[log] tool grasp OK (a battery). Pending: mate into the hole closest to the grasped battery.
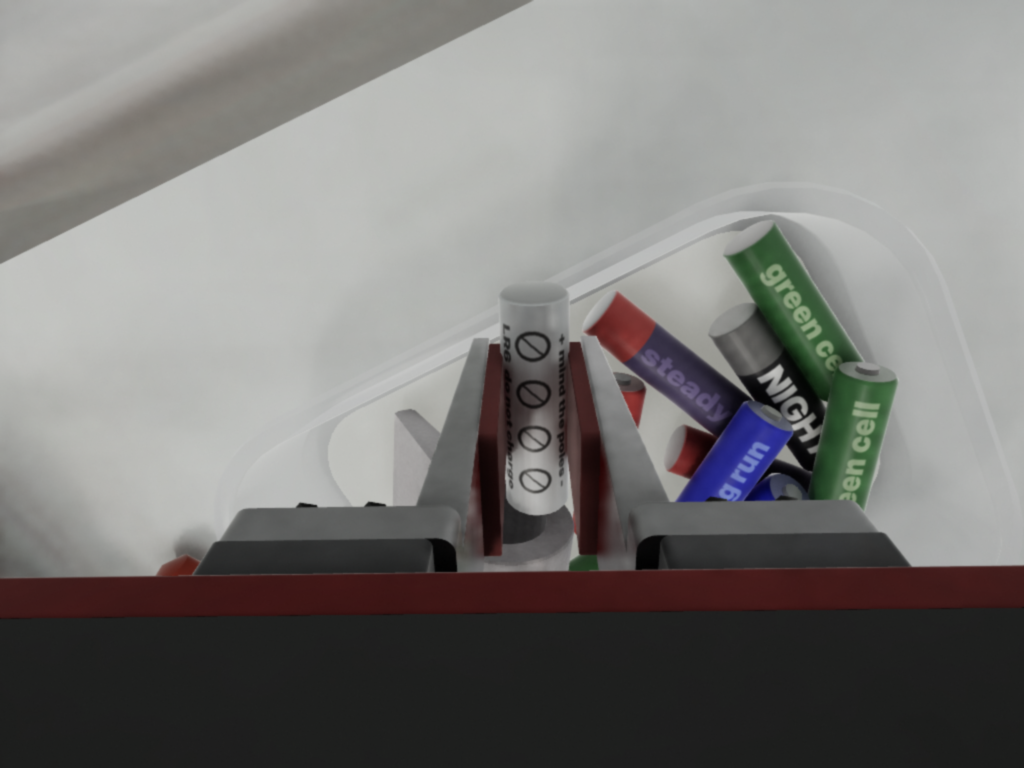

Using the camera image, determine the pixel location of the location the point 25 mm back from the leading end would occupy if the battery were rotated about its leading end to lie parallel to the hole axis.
[549, 404]
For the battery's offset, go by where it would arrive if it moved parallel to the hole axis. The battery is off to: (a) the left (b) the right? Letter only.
b
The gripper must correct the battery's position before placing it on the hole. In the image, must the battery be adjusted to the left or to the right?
To the left
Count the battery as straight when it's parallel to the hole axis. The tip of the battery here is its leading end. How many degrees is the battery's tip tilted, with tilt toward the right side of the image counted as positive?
7°
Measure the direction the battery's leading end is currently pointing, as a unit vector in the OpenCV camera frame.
[0.03, 0.90, 0.44]
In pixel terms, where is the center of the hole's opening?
[503, 517]
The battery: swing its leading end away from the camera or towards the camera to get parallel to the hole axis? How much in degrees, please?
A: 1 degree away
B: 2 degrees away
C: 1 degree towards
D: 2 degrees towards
D
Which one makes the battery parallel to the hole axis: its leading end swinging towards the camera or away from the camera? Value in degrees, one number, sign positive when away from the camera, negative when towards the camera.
-2
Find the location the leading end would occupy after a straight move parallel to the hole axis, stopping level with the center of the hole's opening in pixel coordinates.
[535, 519]
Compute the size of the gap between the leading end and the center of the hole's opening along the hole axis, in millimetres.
5
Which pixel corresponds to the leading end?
[537, 503]
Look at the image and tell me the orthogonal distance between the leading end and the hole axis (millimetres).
7
